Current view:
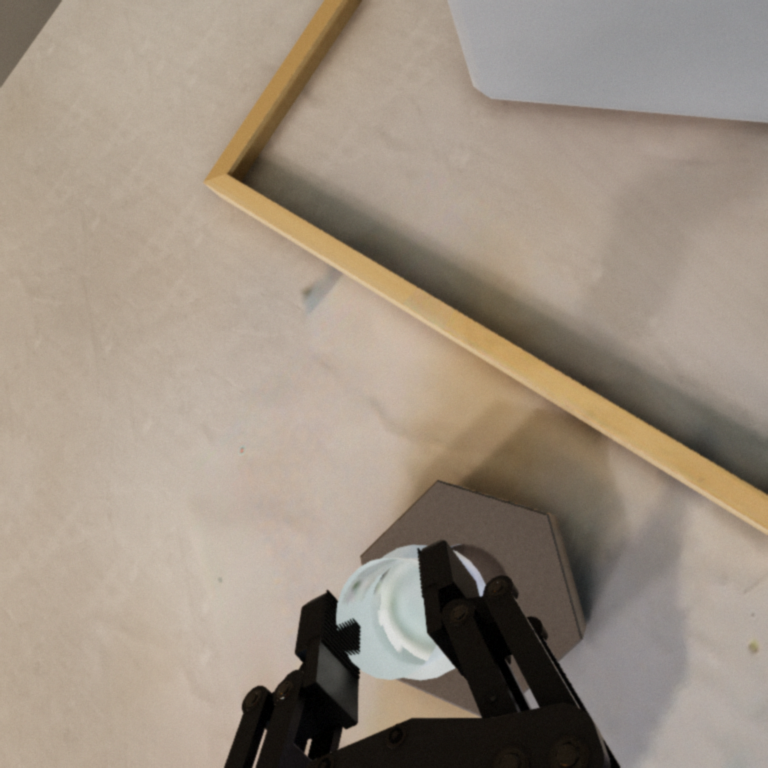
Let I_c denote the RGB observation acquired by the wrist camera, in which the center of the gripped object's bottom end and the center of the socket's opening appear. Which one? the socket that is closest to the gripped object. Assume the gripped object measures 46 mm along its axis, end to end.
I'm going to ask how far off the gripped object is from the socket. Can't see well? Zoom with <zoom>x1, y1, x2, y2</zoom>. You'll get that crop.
<zoom>320, 490, 560, 730</zoom>
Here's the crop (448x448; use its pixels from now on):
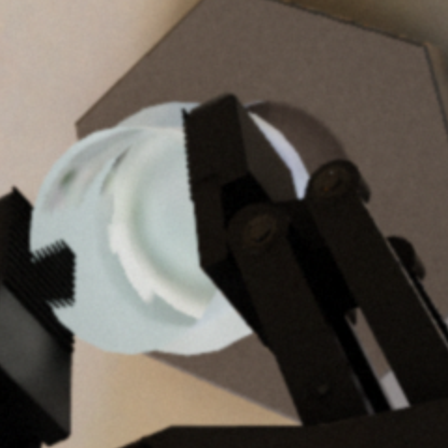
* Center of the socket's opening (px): (267, 196)
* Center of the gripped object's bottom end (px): (215, 217)
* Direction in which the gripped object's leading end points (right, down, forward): [0.35, 0.23, 0.91]
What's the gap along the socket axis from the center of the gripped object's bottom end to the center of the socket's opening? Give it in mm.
Can't tell exactly when looking along the axis: about 61 to 92 mm. A look from the side would settle it.
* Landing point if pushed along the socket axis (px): (298, 179)
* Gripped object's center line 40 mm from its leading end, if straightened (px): (144, 249)
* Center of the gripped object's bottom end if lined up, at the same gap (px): (175, 238)
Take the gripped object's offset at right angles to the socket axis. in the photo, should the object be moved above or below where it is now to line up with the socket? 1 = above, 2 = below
2
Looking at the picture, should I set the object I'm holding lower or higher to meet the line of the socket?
lower
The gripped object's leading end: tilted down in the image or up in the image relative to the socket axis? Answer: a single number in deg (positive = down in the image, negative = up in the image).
+1.8
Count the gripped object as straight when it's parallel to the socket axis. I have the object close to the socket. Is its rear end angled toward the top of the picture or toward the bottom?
Top
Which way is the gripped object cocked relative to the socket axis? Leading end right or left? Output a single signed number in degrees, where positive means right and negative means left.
+1.4
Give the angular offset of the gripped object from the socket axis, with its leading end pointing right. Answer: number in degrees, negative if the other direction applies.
+1.4
